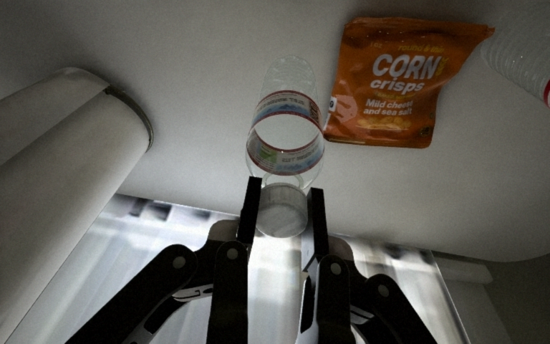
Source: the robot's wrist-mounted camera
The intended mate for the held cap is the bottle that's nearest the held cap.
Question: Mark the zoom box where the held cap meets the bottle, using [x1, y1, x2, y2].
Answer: [230, 90, 400, 260]
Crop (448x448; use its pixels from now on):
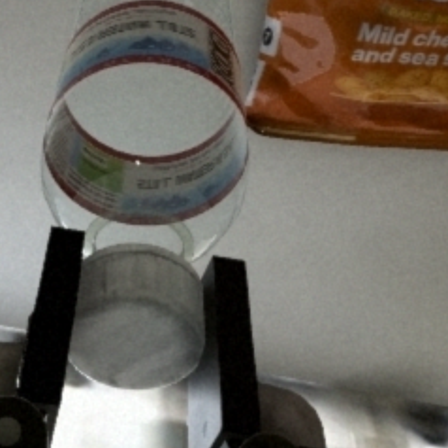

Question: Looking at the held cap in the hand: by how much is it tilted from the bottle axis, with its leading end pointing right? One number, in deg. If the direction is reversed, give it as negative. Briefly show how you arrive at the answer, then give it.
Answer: Leading end at (135, 294)
10 mm back along its center line: (134, 330)
If it were straight, that would be at (132, 333)
The difference has a component of 1.0 px right
At about 5.05 px/mm, that's 1.0 / 5.05 = 0.2 mm
Its tail end leans asin(0.2 / 10) = 1° that way, so its leading end points left
Final answer: -1

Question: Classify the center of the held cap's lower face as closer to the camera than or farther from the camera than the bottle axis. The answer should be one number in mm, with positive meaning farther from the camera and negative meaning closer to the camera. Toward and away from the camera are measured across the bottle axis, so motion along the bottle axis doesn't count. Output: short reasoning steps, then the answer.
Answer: Leading end at (135, 294), bottle at (138, 250)
Gap along the axis ≈ 30.6 mm
Pushed straight on, it lands at (142, 196)
Its miss has a component of 53.9 px closer to the camera
Scale that way ≈ 2.78 px/mm
Offset = 53.9 / 2.78 = 19.4 mm
Final answer: -19.4

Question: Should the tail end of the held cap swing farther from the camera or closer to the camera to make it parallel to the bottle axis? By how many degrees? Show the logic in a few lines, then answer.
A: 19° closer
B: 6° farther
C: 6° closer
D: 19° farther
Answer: If it were straight, the held cap would be seen about 51° from end-on
It's seen about 45° from end-on
Its tail end leans 51 - 45 = 6° closer to the camera, so its leading end points farther from the camera
Final answer: B
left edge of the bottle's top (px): (82, 246)
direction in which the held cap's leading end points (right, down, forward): [0.05, -0.62, 0.79]
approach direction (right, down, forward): [0.07, -0.69, 0.72]
